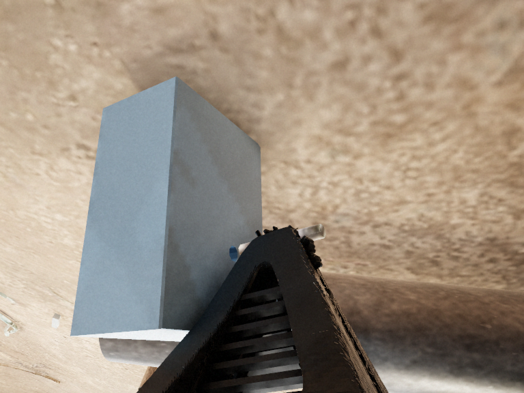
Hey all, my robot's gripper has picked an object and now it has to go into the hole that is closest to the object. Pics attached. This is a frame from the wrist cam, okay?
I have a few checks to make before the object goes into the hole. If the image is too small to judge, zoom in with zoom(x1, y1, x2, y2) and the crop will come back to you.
zoom(200, 180, 320, 300)
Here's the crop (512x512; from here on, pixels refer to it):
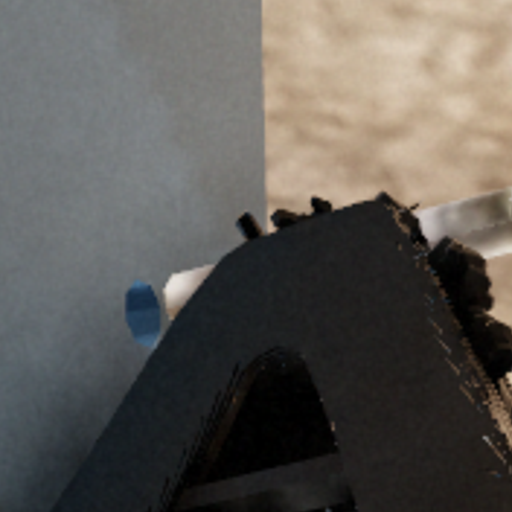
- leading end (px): (177, 304)
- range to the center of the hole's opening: 14.2 cm
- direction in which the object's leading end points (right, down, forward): [-0.87, 0.27, 0.41]
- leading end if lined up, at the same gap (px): (178, 307)

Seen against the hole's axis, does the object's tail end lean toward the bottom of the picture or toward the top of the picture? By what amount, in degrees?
up, 4°
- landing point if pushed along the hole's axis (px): (142, 310)
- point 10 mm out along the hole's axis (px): (251, 295)

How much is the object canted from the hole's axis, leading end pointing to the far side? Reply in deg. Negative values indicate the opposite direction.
-2
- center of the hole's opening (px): (143, 313)
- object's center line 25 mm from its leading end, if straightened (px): (466, 254)
